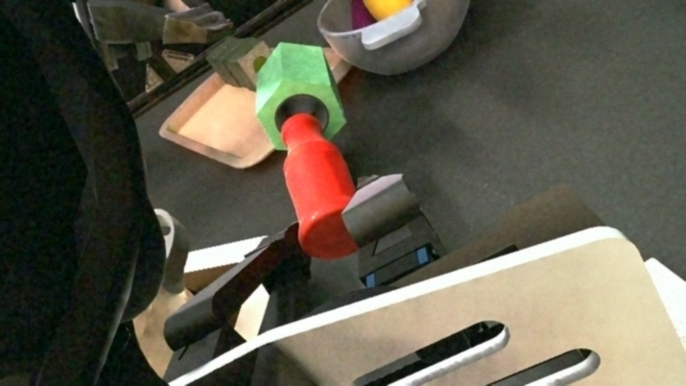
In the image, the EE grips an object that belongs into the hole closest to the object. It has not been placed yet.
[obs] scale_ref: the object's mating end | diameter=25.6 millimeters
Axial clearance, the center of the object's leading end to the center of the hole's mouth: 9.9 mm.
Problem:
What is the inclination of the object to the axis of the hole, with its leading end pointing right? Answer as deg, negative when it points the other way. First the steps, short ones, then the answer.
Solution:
Leading end at (300, 129)
50 mm back along its center line: (323, 193)
If it were straight, that would be at (307, 189)
The difference has a component of 15.3 px right
At about 2.25 px/mm, that's 15.3 / 2.25 = 6.8 mm
Its rear end leans asin(6.8 / 50) = 8° that way, so its leading end points left
=> -8
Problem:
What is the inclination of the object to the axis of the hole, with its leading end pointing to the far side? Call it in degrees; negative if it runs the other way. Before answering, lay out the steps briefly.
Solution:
If it were straight, the object would be seen about 32° from end-on
It's seen about 37° from end-on
Its rear end leans 37 - 32 = 5° to the far side, so its leading end points to the near side
=> -5
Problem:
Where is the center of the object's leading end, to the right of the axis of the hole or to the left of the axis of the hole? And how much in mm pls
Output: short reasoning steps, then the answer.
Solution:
Leading end at (300, 129), hole at (302, 118)
Gap along the axis ≈ 9.9 mm
Pushed straight in, it lands at (299, 120)
Its miss has a component of 2.7 px left
Scale that way ≈ 1.84 px/mm
Offset = 2.7 / 1.84 = 1.5 mm
=> left, 1.5 mm
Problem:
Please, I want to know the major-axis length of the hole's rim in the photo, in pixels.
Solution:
51 px
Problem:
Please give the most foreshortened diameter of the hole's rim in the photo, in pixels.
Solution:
44 px
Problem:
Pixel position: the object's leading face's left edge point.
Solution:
(280, 133)
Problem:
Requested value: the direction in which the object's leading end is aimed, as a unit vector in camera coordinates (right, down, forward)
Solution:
[-0.27, -0.67, 0.69]
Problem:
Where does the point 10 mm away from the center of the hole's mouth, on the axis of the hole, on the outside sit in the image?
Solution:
(303, 128)
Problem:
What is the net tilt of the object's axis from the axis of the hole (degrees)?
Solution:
9°
